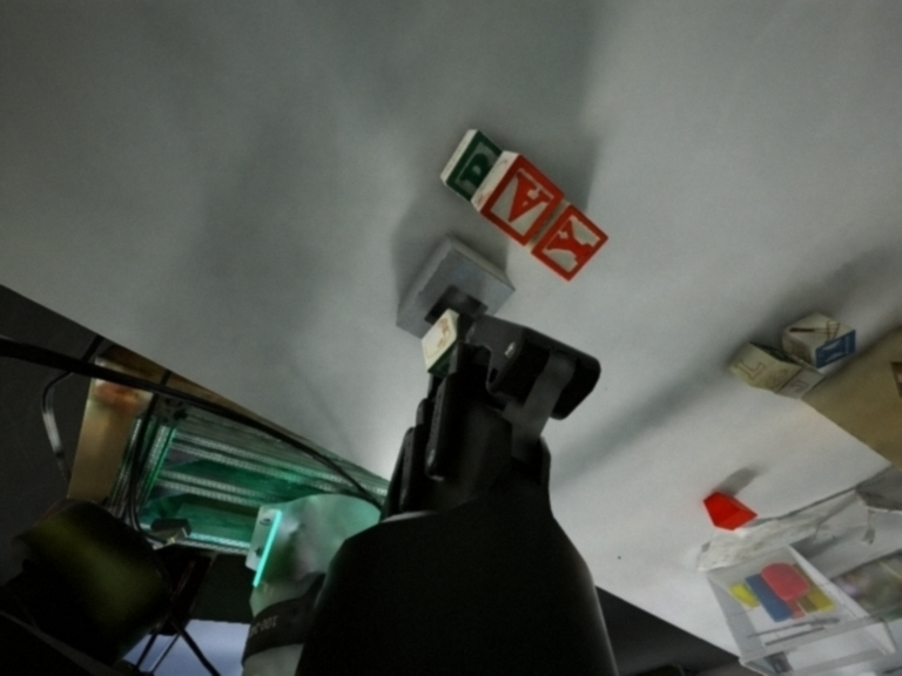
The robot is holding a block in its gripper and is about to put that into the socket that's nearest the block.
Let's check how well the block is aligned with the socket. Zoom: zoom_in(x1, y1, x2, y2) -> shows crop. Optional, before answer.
zoom_in(360, 250, 510, 400)
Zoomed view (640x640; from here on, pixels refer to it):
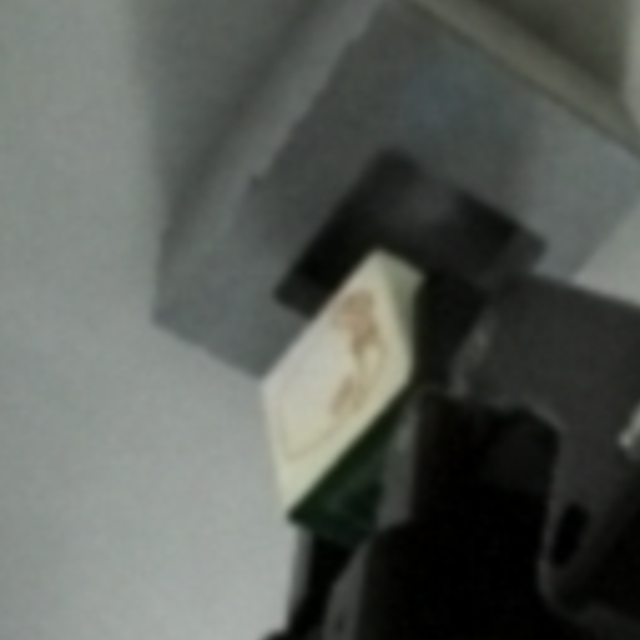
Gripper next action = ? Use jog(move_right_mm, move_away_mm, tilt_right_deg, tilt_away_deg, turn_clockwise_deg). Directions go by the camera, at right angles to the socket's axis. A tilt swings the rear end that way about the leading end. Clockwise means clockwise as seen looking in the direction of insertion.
jog(5.5, -8.5, -5, -6, -3)
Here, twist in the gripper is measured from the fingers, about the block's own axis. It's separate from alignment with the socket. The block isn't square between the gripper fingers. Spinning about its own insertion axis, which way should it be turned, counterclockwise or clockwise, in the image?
counterclockwise
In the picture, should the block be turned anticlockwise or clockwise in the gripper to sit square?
anticlockwise
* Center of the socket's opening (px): (410, 271)
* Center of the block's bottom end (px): (392, 356)
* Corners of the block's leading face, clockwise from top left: (374, 244), (524, 329), (407, 454), (257, 383)
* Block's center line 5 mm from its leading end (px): (398, 375)
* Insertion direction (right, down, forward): [-0.09, -0.54, 0.84]
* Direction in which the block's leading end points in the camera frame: [-0.19, -0.61, 0.77]
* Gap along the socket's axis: 10 mm
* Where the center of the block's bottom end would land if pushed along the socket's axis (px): (386, 323)
